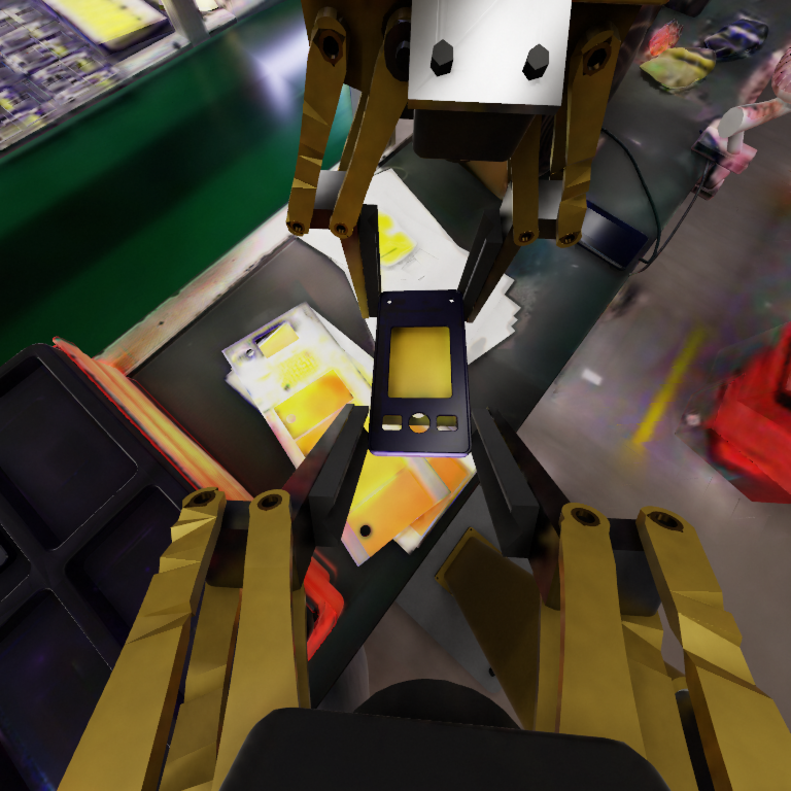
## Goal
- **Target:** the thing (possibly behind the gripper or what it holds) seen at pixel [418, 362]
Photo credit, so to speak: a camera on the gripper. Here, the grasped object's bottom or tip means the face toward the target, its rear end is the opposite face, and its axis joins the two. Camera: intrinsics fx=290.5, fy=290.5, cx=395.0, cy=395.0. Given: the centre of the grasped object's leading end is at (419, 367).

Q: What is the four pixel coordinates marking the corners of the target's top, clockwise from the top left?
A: (384, 306), (452, 308), (456, 427), (378, 424)

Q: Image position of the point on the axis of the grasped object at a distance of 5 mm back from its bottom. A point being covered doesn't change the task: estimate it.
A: (419, 363)

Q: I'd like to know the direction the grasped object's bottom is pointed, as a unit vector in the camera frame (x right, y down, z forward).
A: [0.07, 0.38, 0.92]

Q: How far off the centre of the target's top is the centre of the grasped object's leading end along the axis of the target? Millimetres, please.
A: 11.6 mm

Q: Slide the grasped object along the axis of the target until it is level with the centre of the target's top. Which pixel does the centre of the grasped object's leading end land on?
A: (418, 374)

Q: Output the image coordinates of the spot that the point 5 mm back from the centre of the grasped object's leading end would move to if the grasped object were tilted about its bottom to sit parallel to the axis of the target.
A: (420, 364)

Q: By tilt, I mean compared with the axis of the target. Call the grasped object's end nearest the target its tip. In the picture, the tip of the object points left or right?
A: right

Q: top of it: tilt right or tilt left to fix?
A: right

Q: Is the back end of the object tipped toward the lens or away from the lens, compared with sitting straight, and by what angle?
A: Away from the lens, 4°

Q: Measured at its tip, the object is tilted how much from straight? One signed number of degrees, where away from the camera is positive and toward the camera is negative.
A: -4°

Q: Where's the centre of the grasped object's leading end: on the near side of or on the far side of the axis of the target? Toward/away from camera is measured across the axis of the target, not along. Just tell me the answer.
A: Near side

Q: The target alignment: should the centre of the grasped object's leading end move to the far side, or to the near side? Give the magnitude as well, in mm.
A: Far side, 7.9 mm
